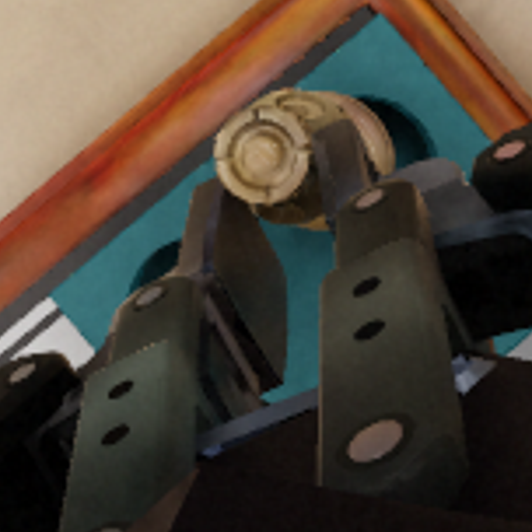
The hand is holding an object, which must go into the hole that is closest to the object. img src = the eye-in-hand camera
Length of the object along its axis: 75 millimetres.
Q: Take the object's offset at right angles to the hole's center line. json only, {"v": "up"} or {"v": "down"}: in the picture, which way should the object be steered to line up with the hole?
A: {"v": "down"}
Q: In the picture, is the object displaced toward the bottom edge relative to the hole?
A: No
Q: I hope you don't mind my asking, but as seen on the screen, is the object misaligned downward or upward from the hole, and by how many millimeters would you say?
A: Upward, 1.7 mm
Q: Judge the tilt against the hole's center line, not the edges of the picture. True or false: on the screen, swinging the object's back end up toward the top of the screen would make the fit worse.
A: True
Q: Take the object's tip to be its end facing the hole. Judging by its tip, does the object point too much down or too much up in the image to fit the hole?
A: down
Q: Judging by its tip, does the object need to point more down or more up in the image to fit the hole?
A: up
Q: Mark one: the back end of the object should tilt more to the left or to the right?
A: right
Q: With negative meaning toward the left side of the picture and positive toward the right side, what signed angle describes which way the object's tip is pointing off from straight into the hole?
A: +9°
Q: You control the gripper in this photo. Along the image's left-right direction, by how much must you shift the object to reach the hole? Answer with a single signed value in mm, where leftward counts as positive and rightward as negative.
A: -9.3 mm
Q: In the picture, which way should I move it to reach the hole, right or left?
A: right
